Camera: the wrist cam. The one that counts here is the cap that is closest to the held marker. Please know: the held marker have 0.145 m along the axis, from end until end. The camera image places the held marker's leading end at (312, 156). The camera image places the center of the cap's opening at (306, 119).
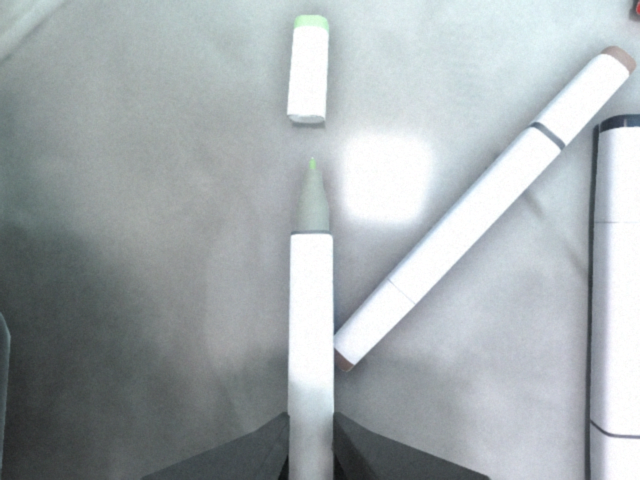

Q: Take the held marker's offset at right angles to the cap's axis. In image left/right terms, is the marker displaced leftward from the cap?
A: No

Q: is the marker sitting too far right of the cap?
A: yes

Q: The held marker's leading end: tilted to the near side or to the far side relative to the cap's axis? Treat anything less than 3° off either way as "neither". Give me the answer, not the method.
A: Far side

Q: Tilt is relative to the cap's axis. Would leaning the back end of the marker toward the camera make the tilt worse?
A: Yes

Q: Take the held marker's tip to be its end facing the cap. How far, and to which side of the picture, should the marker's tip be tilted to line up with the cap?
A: 3° to the right

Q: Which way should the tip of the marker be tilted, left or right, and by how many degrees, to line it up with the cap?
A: Right, 3 degrees

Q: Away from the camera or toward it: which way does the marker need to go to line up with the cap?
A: away

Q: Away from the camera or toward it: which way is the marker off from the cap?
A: toward
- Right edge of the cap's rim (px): (322, 120)
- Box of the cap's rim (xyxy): [290, 115, 322, 123]
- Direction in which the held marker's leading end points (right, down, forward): [0.00, -0.98, 0.22]
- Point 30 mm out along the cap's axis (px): (301, 196)
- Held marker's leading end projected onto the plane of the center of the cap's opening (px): (315, 113)
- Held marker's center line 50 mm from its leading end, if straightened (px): (304, 291)
